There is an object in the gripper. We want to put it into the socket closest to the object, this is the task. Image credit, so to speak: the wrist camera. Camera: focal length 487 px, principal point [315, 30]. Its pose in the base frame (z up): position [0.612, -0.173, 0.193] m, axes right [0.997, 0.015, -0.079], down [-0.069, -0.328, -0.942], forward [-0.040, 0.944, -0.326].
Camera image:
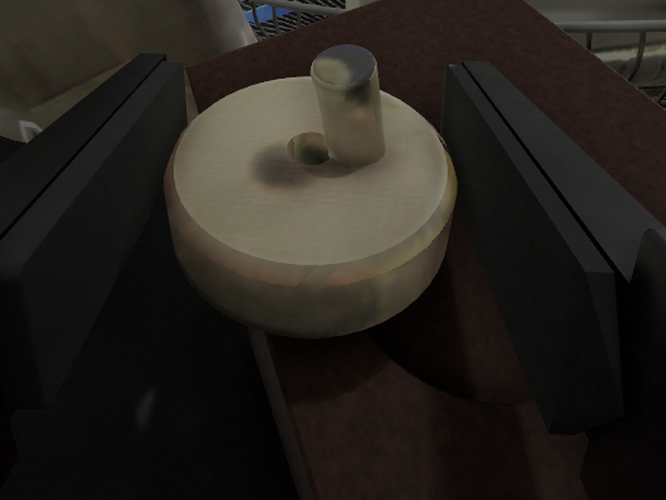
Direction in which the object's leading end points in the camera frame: [-0.01, 0.89, 0.45]
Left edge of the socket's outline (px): [333, 229]
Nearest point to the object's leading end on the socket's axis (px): [472, 215]
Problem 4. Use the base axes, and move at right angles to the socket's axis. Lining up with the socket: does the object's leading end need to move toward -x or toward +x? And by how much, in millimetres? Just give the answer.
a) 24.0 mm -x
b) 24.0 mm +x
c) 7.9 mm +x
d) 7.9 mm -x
b
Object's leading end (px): [310, 209]
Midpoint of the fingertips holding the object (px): [312, 105]
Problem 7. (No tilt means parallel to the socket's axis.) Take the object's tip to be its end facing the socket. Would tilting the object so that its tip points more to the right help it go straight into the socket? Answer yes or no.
yes
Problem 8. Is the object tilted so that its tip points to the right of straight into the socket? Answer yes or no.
no
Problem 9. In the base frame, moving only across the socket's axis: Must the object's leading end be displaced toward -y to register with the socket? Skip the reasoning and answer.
Yes
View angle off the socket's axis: 27.3°
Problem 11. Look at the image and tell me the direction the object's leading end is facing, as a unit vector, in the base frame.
[-0.09, 0.13, -0.99]
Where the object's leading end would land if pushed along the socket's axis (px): [314, 232]
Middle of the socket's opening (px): [466, 238]
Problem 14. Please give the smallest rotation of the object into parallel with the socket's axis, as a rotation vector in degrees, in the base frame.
[14, -6, -2]
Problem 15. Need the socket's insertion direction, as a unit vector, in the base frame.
[0.02, 0.37, -0.93]
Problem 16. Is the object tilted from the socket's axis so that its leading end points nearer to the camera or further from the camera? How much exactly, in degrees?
Nearer, 15.1°
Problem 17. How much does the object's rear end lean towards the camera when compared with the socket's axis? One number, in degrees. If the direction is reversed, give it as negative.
-15.1
